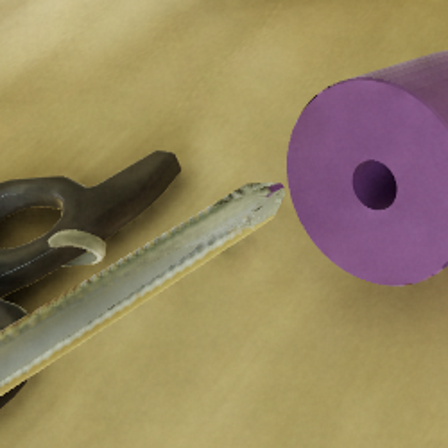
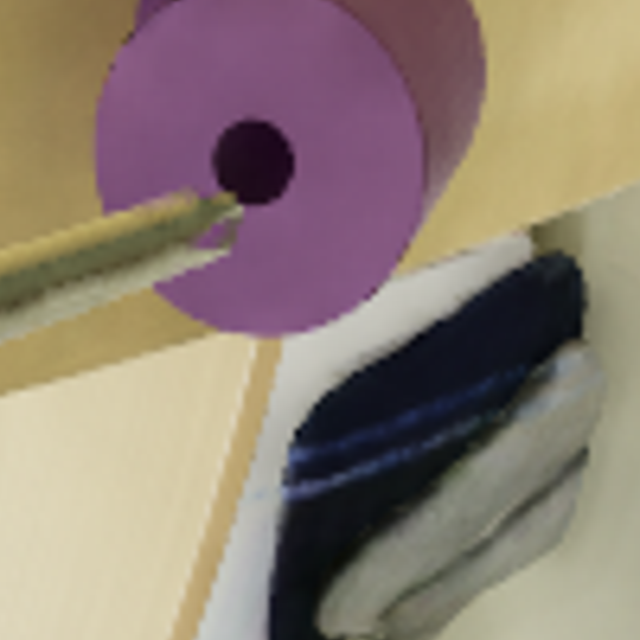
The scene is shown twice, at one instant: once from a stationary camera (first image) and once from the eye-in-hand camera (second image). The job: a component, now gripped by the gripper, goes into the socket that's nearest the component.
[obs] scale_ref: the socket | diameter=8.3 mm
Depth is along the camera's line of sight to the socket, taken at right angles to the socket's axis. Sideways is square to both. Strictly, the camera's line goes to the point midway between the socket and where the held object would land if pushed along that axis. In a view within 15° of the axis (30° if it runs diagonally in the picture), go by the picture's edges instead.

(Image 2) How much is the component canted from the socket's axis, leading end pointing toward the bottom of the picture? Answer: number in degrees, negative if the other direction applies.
+5

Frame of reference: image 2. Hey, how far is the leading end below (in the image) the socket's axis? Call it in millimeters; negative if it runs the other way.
-4.0

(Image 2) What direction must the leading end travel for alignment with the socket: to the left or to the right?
Left

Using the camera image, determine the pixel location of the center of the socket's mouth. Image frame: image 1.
x=374, y=185

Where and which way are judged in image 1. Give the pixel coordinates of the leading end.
x=279, y=188

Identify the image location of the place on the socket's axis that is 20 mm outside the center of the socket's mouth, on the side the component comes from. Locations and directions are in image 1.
x=297, y=222

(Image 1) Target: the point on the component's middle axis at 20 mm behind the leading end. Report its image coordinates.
x=170, y=256

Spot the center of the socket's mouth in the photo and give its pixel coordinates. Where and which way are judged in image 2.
x=253, y=163

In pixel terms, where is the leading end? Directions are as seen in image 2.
x=233, y=211

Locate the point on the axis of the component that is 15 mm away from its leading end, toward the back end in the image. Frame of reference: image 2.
x=138, y=247

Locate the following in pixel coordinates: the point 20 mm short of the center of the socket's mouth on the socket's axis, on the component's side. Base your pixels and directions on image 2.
x=179, y=241

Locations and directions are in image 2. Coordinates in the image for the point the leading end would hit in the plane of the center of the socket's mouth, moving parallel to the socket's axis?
x=300, y=135

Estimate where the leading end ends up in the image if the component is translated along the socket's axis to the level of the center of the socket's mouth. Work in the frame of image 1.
x=356, y=156
